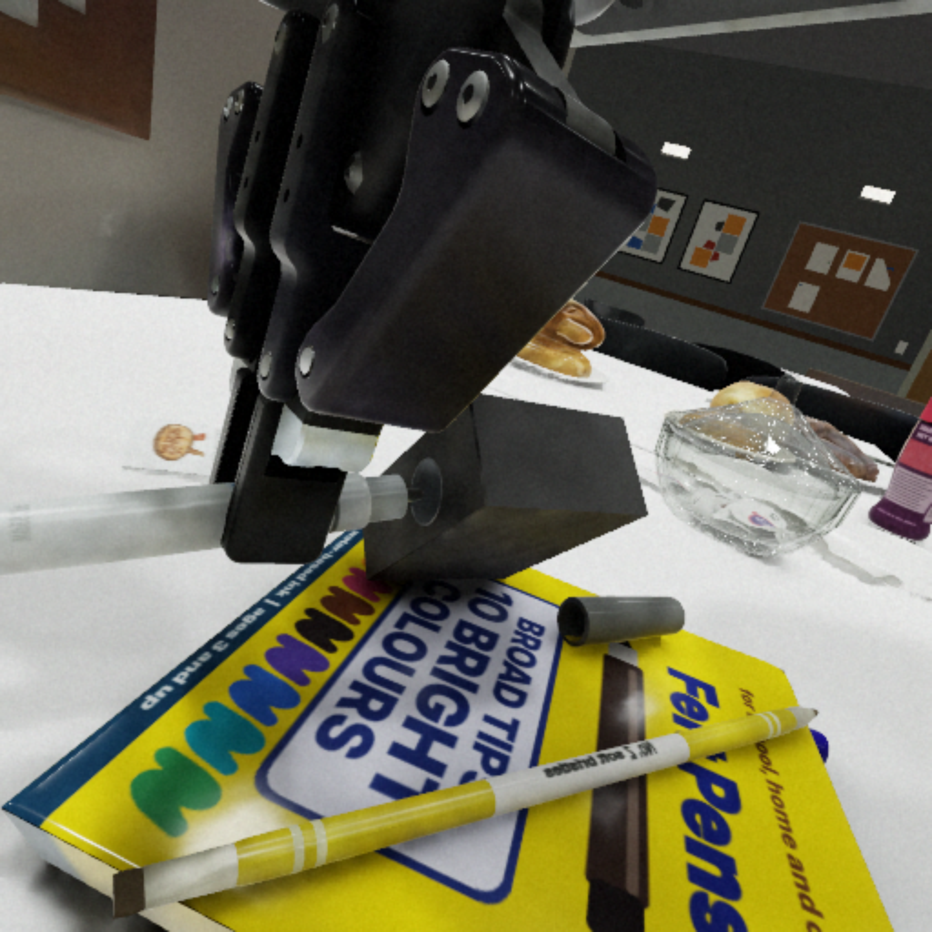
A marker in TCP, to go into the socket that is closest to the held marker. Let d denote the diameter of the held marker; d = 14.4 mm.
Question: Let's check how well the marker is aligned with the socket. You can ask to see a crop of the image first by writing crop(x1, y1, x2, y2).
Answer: crop(290, 390, 480, 580)
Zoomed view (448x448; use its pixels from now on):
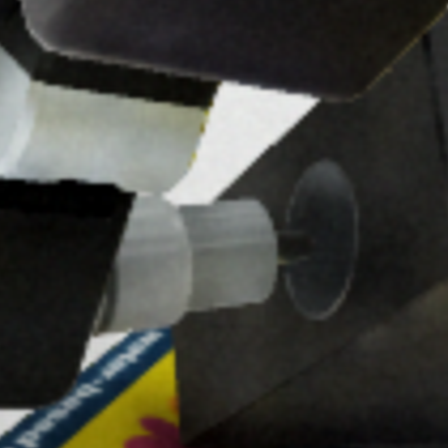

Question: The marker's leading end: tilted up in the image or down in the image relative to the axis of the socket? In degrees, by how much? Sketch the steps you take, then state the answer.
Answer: Leading end at (313, 244)
20 mm back along its center line: (152, 261)
If it were straight, that would be at (150, 233)
The difference has a component of 28.4 px down in the image
At about 9.27 px/mm, that's 28.4 / 9.27 = 3.1 mm
Its rear end leans asin(3.1 / 20) = 9° that way, so its leading end points up in the image
So: up, 9°

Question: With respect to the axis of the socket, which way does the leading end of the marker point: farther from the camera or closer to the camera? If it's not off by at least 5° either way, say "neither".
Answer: neither

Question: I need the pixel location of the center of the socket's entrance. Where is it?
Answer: (318, 239)

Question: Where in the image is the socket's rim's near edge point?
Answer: (355, 242)

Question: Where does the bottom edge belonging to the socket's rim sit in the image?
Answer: (313, 314)

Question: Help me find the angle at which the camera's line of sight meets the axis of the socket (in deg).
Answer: 62°

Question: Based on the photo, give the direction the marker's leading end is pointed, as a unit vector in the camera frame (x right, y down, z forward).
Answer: [0.83, -0.07, 0.55]

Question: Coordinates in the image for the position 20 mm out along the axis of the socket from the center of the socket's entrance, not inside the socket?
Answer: (156, 228)

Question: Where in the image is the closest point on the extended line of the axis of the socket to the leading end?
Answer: (313, 239)

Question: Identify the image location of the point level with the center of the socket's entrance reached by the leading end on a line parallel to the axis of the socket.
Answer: (319, 244)

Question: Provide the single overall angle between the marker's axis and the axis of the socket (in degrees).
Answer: 9°
